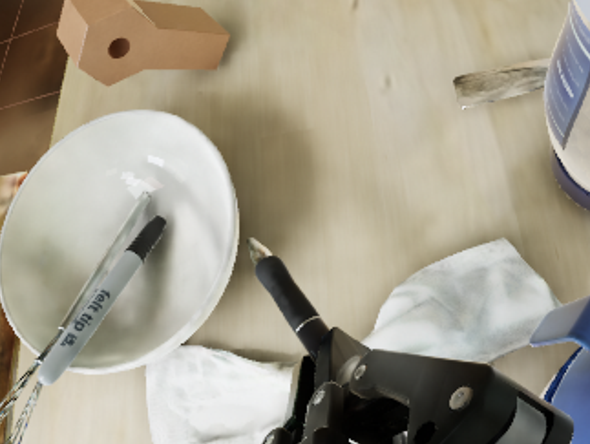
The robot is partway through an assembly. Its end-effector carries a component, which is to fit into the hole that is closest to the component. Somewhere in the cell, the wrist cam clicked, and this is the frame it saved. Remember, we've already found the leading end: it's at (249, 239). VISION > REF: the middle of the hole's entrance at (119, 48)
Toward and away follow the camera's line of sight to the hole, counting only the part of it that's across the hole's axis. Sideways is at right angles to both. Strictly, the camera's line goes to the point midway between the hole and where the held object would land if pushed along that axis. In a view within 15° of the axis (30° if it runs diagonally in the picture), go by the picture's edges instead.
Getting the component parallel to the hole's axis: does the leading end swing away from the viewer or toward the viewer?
toward
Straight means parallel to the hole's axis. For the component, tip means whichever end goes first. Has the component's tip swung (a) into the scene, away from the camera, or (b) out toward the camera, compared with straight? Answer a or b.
a
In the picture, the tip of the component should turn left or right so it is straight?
left
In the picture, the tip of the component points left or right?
right
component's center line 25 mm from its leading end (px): (279, 284)
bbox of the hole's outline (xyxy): [108, 37, 130, 58]
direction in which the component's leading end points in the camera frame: [-0.45, -0.56, 0.70]
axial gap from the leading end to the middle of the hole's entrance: 146.7 mm
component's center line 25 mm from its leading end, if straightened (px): (284, 283)
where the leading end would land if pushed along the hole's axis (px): (111, 57)
